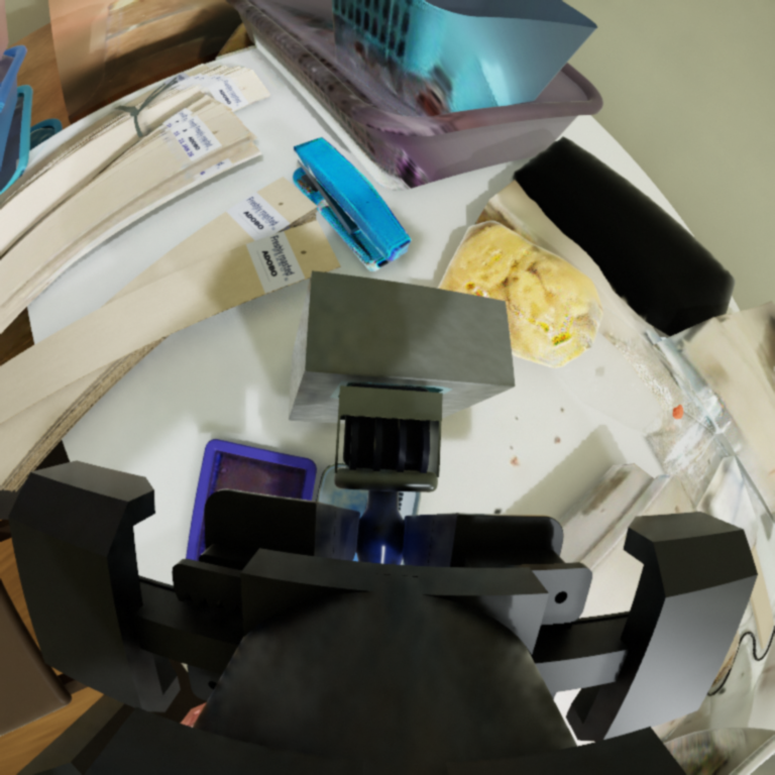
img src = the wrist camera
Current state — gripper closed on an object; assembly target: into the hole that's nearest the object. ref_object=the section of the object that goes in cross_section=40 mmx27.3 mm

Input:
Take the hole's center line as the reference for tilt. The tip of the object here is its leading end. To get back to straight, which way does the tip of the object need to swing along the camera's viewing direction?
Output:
Away from the camera

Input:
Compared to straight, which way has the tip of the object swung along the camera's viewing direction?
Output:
Toward the camera

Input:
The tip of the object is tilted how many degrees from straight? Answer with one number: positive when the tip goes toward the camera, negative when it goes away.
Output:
+5°

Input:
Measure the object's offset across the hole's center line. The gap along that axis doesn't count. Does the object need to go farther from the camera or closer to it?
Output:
Farther from the camera, by 21.3 mm.

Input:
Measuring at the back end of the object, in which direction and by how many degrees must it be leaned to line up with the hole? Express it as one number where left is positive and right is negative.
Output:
-3°
